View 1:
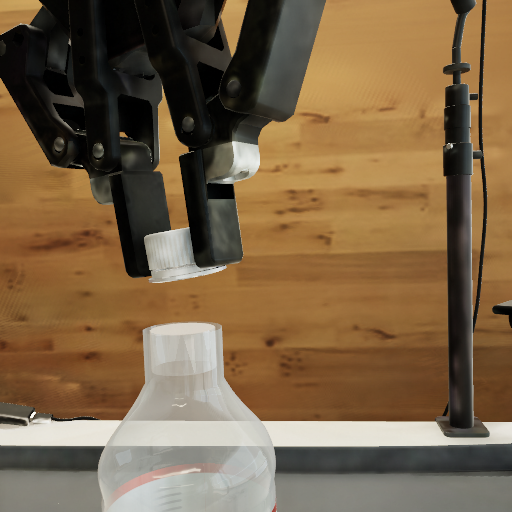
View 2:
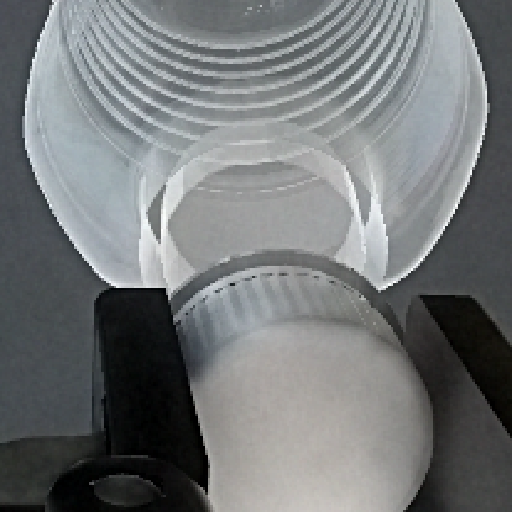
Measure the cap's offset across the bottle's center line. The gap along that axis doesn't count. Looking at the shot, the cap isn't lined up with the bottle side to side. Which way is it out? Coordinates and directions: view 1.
Right

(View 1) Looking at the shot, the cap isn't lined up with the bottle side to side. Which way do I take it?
Left

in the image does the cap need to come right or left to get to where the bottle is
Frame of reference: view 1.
left

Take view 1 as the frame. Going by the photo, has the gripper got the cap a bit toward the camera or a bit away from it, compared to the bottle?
A bit away from the camera, 4.7 mm.

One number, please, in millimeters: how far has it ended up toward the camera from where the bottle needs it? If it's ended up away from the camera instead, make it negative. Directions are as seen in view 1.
-4.7 mm

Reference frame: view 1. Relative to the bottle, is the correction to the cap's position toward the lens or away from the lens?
Toward the lens

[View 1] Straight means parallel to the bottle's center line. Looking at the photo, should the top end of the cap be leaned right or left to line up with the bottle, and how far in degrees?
Right, 8°
